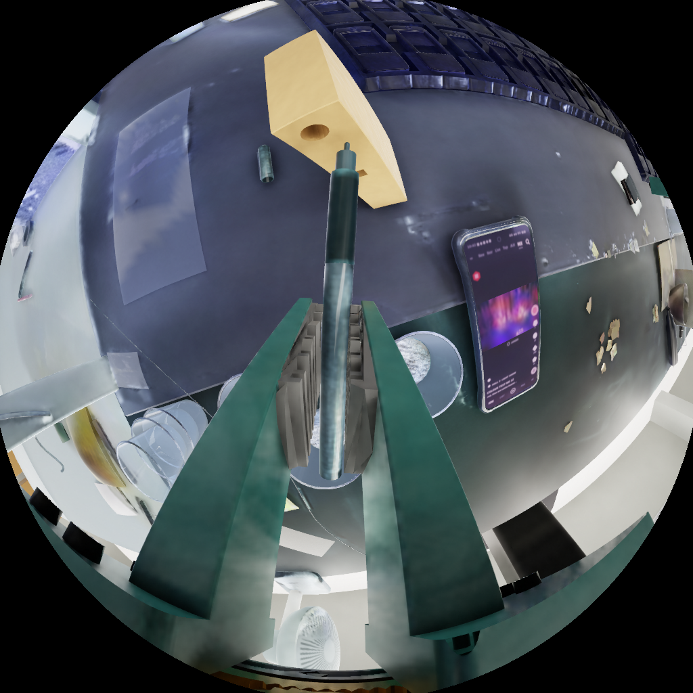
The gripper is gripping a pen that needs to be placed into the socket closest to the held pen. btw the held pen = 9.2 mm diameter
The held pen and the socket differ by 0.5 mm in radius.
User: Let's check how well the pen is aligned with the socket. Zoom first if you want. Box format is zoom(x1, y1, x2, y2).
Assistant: zoom(280, 90, 410, 220)
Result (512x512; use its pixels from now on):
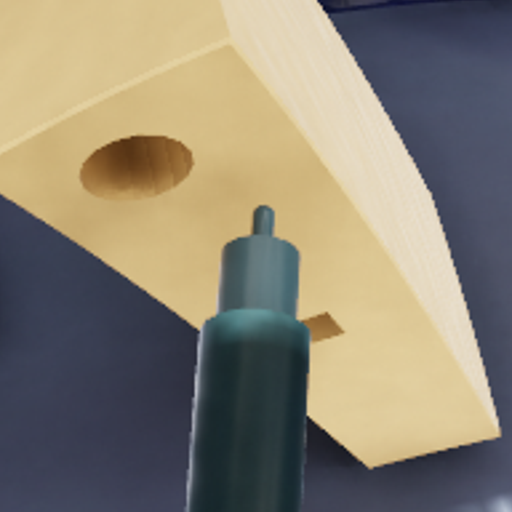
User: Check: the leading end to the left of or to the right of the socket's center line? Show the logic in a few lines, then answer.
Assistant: Leading end at x=264, y=206, socket at x=136, y=169
Gap along the axis ≈ 6.3 mm
Pushed straight in, it lands at x=251, y=157
Its miss has a component of 114.1 px to the right
Scale that way ≈ 11.35 px/mm
Offset = 114.1 / 11.35 = 10.1 mm
So: Right
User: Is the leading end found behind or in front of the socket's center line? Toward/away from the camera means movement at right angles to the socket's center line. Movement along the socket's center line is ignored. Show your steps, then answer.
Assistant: Leading end at x=264, y=206, socket at x=136, y=169
Gap along the axis ≈ 6.3 mm
Pushed straight in, it lands at x=251, y=157
Its miss has a component of 11.6 px away from the viewer
Scale that way ≈ 6.26 px/mm
Offset = 11.6 / 6.26 = 1.9 mm
So: Behind
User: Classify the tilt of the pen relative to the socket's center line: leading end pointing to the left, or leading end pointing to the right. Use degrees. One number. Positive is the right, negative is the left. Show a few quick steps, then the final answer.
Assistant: Leading end at x=264, y=206
20 mm back along its center line: x=251, y=395
If it were straight, that would be at x=309, y=390
The difference has a component of 58.4 px to the left
At about 12.26 px/mm, that's 58.4 / 12.26 = 4.8 mm
Its back end leans asin(4.8 / 20) = 14° that way, so its leading end points to the right
So: 14
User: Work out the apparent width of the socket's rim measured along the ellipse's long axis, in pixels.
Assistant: 115 px
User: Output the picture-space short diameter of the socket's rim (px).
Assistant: 63 px
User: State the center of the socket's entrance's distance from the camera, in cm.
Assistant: 9.6 cm
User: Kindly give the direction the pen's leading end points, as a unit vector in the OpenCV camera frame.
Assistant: [0.05, -0.97, -0.22]
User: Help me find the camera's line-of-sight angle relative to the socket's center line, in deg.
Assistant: 51°
